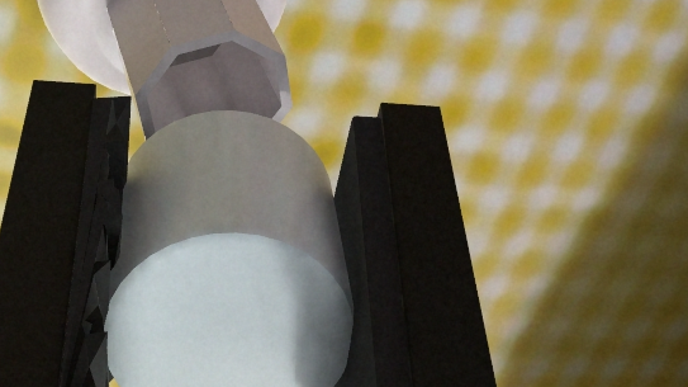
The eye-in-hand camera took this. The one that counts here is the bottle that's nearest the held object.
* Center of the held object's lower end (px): x=225, y=205
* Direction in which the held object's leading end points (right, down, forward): [-0.05, -0.47, 0.88]
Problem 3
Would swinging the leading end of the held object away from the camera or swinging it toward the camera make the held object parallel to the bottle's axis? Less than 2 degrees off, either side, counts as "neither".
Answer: Toward
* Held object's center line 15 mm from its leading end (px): x=227, y=277
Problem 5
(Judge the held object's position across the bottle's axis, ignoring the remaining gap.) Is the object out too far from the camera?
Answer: Yes
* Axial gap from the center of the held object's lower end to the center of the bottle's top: 12 mm
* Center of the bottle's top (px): x=215, y=103
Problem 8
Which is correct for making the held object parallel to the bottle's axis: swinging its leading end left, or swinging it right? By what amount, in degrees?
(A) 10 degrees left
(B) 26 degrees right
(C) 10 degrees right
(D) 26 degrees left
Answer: A
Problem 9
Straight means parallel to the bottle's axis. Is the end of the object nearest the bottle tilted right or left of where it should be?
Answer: right
